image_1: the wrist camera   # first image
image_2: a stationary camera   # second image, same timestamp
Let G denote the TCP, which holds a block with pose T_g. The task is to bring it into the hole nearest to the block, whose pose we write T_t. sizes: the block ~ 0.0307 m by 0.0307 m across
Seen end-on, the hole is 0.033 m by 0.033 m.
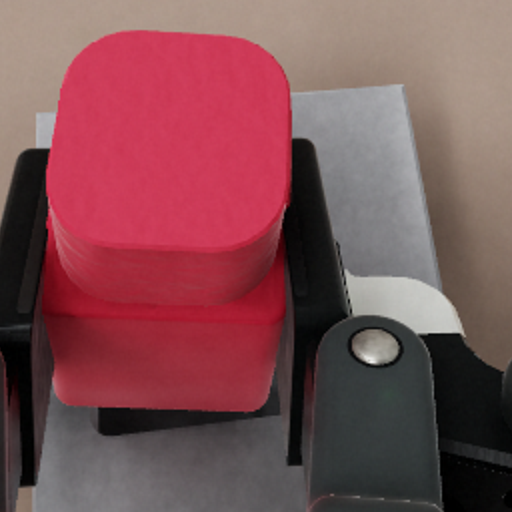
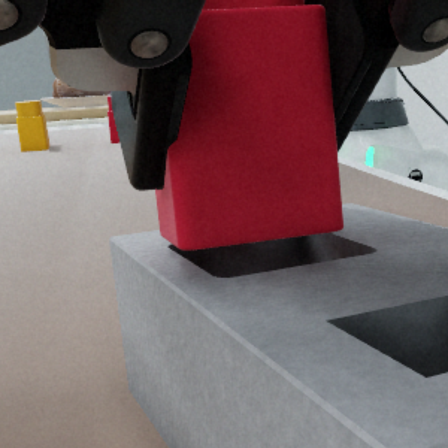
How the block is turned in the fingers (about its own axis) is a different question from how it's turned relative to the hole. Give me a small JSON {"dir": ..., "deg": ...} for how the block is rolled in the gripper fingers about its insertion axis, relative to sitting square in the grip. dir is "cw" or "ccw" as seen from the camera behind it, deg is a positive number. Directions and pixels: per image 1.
{"dir": "cw", "deg": 4}
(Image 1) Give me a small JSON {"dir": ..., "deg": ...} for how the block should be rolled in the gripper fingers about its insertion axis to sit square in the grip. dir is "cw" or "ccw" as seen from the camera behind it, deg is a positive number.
{"dir": "ccw", "deg": 4}
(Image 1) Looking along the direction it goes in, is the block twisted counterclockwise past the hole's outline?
No.
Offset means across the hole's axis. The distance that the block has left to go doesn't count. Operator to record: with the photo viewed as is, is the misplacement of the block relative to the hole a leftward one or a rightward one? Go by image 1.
Leftward
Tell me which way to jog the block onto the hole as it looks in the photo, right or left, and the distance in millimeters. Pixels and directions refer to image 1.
Right, 4.1 millimeters
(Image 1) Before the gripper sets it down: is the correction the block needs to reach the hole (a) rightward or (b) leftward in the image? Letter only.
a
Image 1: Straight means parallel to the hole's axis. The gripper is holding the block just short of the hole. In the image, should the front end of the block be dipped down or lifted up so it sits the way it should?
up
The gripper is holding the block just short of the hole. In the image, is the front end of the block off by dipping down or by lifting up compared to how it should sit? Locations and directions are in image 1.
down
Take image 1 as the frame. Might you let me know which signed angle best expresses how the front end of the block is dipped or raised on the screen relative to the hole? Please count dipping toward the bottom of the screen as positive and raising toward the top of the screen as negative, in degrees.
+6°
